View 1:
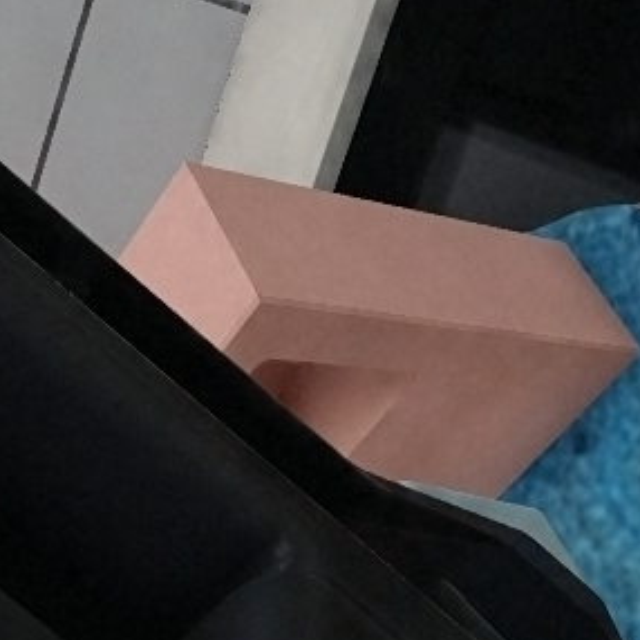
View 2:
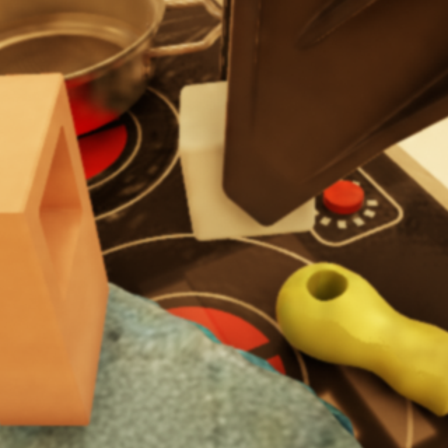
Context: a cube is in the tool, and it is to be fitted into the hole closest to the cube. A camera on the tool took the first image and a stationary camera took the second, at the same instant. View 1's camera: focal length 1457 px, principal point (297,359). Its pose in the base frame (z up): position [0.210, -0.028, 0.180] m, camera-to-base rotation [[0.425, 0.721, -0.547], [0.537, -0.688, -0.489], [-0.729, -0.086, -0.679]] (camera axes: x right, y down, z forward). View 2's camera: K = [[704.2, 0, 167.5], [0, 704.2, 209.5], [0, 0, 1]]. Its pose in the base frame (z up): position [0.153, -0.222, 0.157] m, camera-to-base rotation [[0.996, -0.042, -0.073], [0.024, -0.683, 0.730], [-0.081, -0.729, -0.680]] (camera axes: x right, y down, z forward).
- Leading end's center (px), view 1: (398,562)
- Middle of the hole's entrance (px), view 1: (283,439)
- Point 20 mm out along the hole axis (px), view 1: (356,578)
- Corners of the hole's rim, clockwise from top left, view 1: (263,356), (421,373), (301,509), (144,507)
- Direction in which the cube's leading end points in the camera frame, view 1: [-0.37, -0.71, 0.60]
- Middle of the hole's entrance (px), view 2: (63,212)
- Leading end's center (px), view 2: (186,162)
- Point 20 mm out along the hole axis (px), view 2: (162,210)
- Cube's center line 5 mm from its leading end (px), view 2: (211,159)
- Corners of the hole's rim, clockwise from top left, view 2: (62,121), (82,211), (64,304), (37,213)
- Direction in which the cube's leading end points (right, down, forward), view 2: [-0.99, 0.10, 0.12]
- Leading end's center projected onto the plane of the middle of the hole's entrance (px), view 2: (67,165)
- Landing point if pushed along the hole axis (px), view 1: (301,384)

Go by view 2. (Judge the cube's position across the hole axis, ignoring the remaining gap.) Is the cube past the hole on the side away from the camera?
Yes

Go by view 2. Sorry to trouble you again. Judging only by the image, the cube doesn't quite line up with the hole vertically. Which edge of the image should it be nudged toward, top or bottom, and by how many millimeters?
Bottom, 9.5 mm

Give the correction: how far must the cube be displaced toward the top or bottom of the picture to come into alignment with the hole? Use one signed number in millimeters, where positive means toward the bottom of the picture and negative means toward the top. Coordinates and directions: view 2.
+9.5 mm

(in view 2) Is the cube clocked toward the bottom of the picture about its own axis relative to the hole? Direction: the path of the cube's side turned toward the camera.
No

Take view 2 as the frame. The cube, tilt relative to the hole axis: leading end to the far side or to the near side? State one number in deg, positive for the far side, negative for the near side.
1

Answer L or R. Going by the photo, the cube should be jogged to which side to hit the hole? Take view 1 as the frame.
L
